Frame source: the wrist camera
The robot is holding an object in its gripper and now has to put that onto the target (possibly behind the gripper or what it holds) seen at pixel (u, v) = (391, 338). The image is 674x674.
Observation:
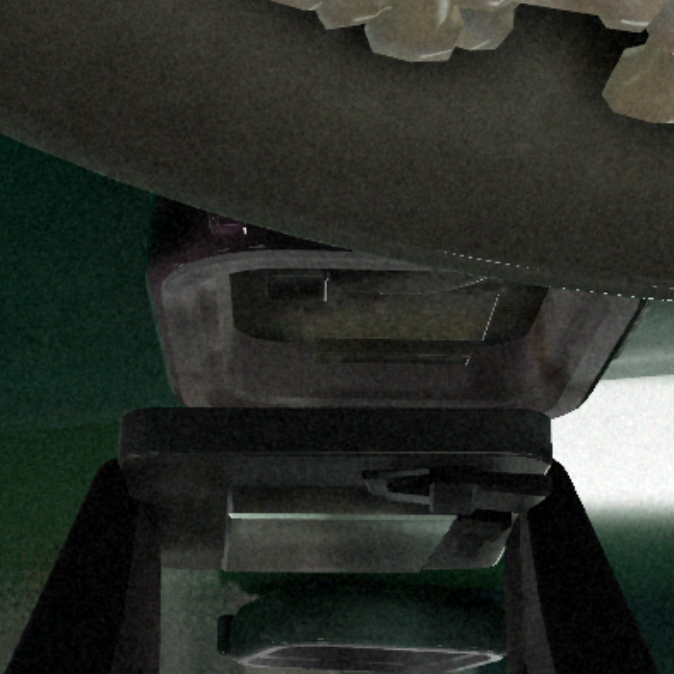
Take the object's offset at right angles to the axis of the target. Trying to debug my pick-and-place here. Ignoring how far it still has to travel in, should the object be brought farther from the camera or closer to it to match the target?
Closer
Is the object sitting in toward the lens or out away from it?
out
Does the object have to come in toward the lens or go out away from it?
in
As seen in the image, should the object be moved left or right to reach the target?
Right
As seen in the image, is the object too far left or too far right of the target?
Too far left
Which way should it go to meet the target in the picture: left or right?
Right
